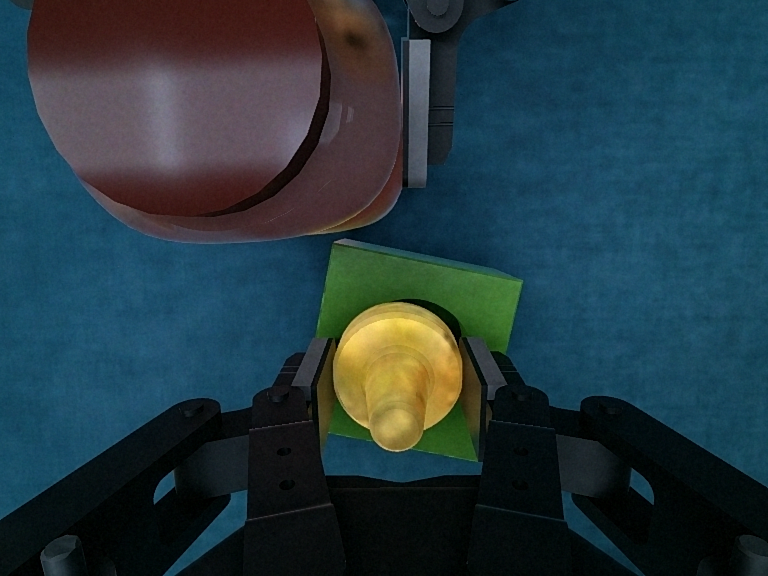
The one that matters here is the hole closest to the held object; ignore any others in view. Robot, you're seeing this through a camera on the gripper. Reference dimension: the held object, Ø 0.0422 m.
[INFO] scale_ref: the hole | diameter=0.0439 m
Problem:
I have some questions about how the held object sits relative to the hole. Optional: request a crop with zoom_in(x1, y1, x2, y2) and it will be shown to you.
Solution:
zoom_in(220, 210, 470, 460)
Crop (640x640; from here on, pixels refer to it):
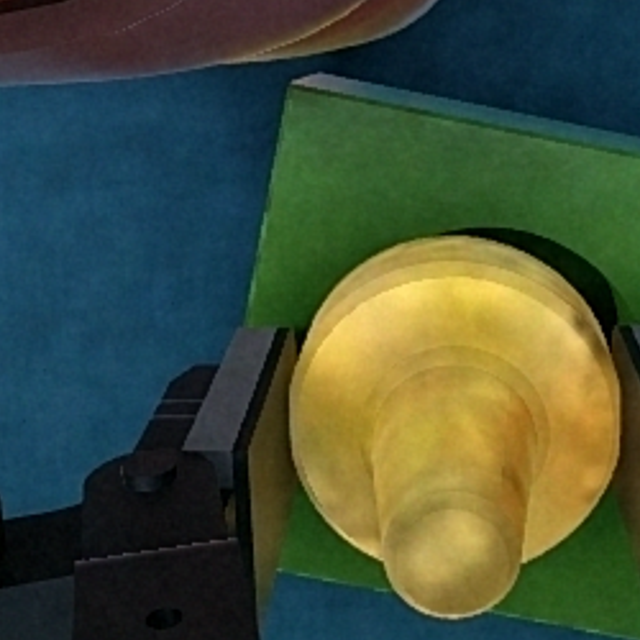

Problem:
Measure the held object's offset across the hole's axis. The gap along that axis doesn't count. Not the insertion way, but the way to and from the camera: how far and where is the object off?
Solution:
1 mm too close to the camera

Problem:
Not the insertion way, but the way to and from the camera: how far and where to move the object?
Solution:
1 mm farther from the camera

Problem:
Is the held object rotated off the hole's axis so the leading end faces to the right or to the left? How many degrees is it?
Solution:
Right, 1°

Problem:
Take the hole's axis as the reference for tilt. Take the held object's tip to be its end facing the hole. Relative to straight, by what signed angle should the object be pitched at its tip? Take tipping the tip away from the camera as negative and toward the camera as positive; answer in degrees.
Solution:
-3°

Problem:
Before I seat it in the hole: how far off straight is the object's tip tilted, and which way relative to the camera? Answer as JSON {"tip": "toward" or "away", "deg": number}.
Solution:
{"tip": "toward", "deg": 3}
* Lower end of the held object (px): [454, 385]
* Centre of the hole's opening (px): [487, 387]
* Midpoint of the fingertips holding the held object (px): [454, 413]
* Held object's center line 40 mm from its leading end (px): [454, 521]
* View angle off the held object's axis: 20°
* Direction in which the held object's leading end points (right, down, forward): [0.03, -0.19, 0.98]
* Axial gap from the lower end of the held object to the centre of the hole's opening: 1 mm
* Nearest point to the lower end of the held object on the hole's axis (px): [487, 390]
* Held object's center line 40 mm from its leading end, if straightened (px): [461, 498]
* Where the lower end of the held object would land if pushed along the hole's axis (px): [454, 382]
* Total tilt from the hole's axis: 4°
